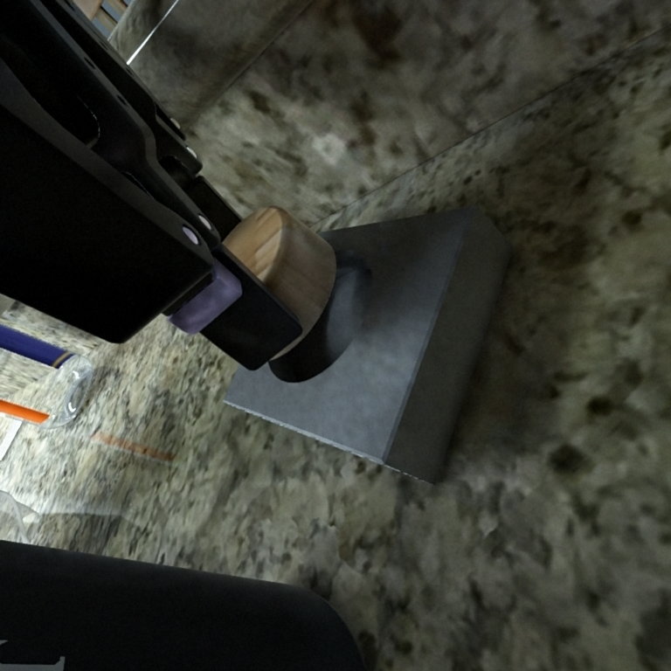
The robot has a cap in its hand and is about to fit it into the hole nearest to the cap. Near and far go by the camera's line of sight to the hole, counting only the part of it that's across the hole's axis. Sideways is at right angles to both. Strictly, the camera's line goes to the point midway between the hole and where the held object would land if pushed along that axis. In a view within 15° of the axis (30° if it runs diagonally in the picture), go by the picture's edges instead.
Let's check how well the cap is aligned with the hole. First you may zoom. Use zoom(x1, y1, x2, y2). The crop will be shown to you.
zoom(190, 230, 420, 460)
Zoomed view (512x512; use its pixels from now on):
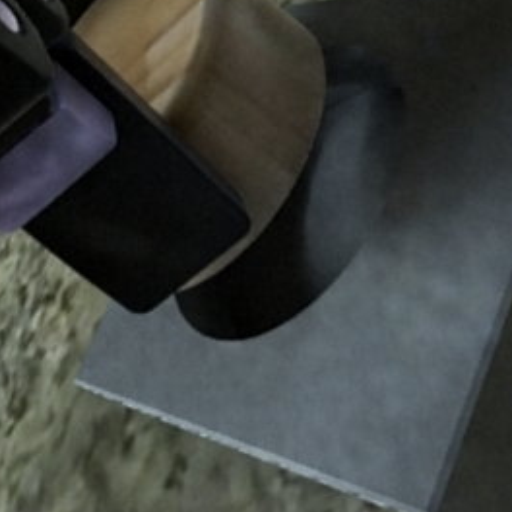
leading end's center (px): [216, 154]
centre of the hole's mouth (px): [278, 187]
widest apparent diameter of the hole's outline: 330 px
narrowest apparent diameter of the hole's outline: 182 px
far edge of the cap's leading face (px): [160, 118]
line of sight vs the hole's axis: 57°
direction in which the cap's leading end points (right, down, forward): [0.69, 0.43, 0.59]
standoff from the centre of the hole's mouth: 9.9 mm
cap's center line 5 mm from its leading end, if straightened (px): [193, 139]
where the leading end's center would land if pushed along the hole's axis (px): [260, 182]
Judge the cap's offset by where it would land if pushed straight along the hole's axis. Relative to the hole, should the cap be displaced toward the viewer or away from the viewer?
Toward the viewer
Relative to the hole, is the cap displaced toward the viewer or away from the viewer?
Away from the viewer
